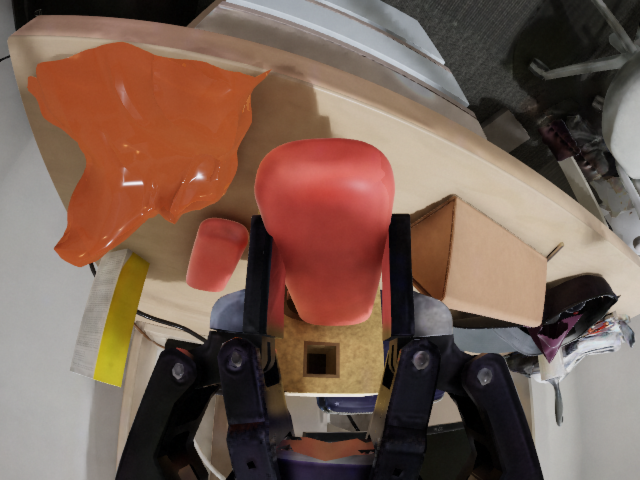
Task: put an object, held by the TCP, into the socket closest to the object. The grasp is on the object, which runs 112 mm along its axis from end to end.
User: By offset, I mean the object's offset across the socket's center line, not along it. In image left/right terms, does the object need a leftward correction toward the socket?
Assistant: Yes
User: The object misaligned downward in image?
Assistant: Yes
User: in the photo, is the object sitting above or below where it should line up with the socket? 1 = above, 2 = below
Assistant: 2
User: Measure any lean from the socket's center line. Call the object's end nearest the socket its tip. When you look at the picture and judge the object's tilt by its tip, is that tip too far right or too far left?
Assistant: The tip is too far right.
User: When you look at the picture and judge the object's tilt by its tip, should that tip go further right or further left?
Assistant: The tip should go further left.
